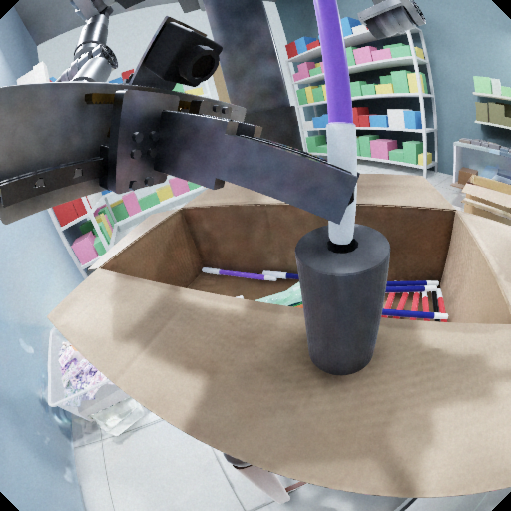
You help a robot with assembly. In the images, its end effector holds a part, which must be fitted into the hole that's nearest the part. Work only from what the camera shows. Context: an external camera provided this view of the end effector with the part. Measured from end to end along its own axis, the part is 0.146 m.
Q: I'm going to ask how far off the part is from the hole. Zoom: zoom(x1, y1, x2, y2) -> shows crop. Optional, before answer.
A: zoom(270, 180, 370, 280)
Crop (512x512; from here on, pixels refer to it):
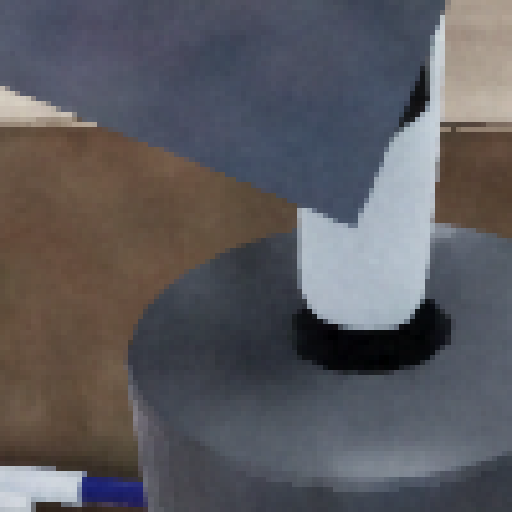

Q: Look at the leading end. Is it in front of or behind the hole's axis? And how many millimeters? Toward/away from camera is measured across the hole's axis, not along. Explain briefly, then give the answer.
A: Leading end at (361, 310), hole at (369, 328)
Gap along the axis ≈ 1.1 mm
Pushed straight in, it lands at (362, 324)
Its miss has a component of 4.6 px away from the viewer
Scale that way ≈ 7.33 px/mm
Offset = 4.6 / 7.33 = 0.6 mm
So: Behind, 0.6 mm

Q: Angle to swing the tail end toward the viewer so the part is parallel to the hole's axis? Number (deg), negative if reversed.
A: 10

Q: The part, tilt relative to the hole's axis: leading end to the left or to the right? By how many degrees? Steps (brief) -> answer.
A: Leading end at (361, 310)
10 mm back along its center line: (368, 171)
If it were straight, that would be at (353, 180)
The difference has a component of 15.4 px to the right
At about 14.84 px/mm, that's 15.4 / 14.84 = 1.0 mm
Its tail end leans asin(1.0 / 10) = 6° that way, so its leading end points to the left
So: Left, 6°

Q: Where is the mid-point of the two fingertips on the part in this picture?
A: (400, 77)

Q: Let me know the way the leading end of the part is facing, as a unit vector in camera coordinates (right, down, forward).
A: [0.07, 0.92, 0.39]
